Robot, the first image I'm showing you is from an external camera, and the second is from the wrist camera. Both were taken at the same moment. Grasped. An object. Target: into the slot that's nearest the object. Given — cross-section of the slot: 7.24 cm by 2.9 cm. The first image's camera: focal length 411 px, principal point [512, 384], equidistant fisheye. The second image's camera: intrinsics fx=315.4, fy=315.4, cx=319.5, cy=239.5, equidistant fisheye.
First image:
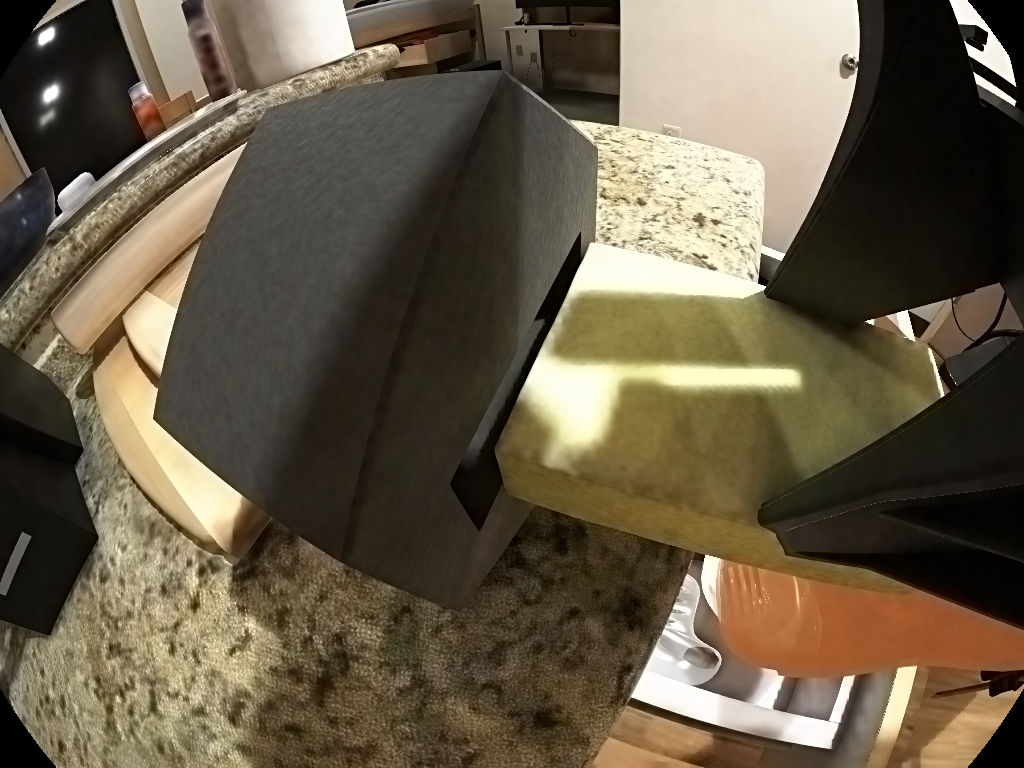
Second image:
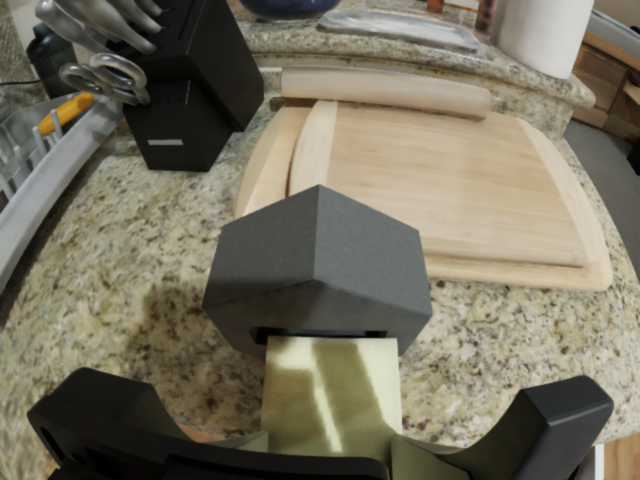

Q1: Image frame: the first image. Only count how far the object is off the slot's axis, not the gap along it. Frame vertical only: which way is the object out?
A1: Toward the top
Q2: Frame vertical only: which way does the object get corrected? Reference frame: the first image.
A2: Toward the bottom
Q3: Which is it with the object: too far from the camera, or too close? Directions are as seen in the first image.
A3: Too far from the camera, 9.0 mm.
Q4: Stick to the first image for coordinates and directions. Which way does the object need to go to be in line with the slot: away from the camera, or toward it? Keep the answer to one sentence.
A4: It needs to go toward the camera.
